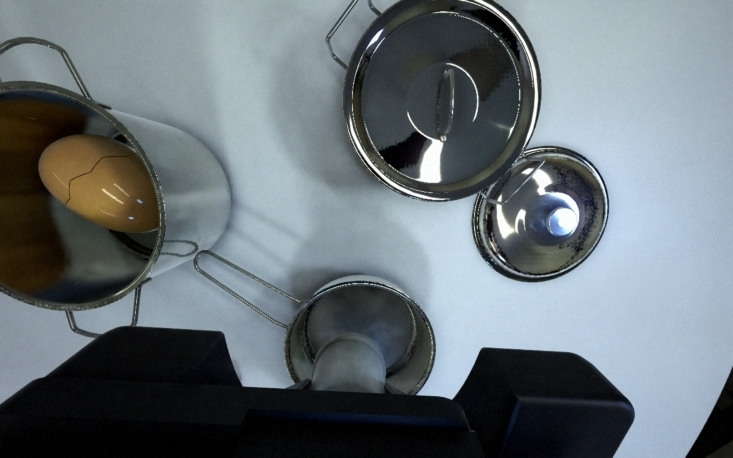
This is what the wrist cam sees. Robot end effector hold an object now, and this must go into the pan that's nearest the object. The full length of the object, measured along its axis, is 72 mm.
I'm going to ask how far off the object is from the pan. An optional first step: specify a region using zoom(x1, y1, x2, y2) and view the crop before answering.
zoom(200, 188, 470, 458)
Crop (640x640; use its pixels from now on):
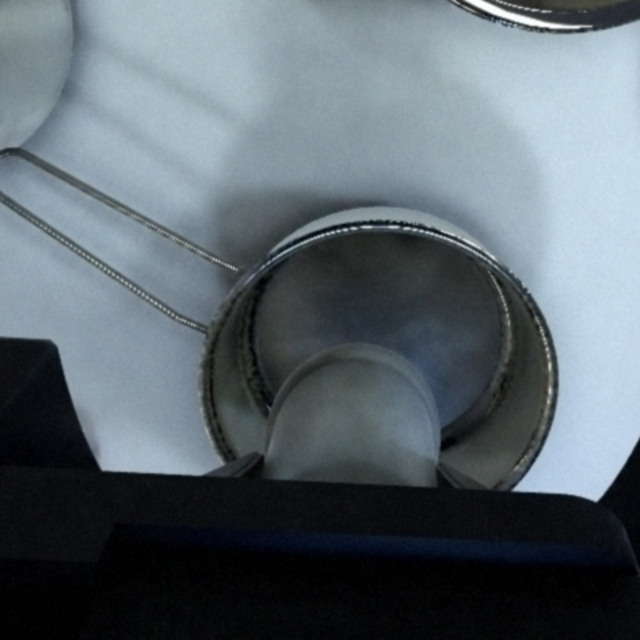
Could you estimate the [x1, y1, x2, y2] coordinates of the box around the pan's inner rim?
[208, 230, 548, 536]
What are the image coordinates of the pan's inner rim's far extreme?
(373, 537)
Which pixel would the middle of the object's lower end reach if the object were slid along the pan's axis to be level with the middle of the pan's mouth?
(354, 414)
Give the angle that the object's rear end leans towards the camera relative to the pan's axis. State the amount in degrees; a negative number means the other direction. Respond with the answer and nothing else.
13
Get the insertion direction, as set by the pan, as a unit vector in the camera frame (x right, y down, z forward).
[-0.02, -0.18, 0.98]
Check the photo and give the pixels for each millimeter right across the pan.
3.7
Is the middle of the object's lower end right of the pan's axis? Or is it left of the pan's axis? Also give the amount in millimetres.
6.5 mm left
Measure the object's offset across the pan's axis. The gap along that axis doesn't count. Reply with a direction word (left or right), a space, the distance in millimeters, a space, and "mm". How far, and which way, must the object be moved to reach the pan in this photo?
right 6.5 mm
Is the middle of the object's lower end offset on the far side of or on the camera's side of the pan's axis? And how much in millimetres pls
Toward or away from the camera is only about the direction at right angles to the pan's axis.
7.3 mm to the far side
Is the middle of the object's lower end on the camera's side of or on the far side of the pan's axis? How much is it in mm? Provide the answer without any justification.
7.3 mm to the far side
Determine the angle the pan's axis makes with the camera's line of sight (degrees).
35
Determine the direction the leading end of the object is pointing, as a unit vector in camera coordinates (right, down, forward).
[-0.04, 0.04, 1.00]
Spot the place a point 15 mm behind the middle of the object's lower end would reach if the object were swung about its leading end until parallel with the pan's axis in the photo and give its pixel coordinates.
(350, 474)
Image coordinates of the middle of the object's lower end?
(353, 430)
